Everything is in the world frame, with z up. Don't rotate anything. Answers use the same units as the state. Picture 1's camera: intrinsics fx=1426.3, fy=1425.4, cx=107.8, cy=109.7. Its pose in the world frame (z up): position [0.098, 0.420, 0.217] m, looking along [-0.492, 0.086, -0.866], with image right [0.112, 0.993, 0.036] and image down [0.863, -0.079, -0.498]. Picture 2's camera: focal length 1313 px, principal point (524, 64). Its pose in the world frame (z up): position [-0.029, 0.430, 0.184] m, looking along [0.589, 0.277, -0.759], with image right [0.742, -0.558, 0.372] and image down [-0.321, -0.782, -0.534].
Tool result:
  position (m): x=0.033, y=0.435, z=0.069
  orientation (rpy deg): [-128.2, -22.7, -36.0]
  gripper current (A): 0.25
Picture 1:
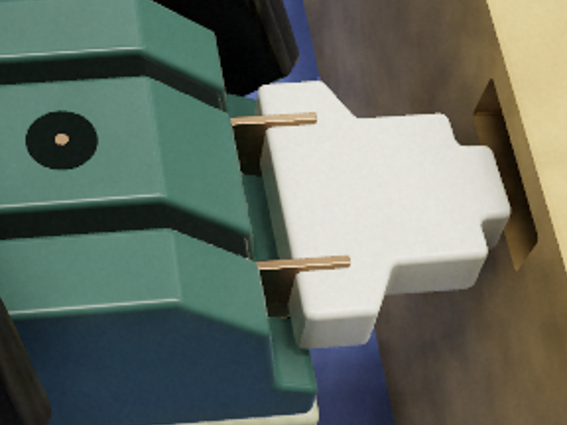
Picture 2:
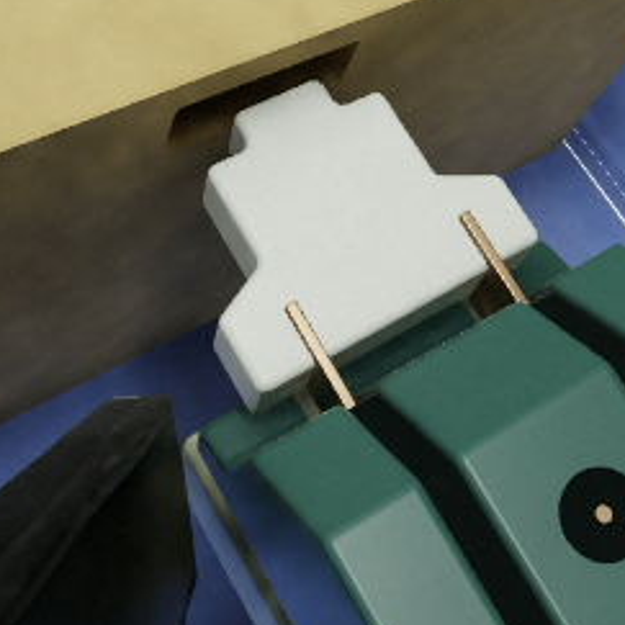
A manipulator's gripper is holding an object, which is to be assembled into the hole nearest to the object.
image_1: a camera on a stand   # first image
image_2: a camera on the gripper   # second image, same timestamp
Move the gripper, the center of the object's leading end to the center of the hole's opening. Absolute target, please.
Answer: x=0.032, y=0.436, z=0.072

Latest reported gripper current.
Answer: 0.25 A
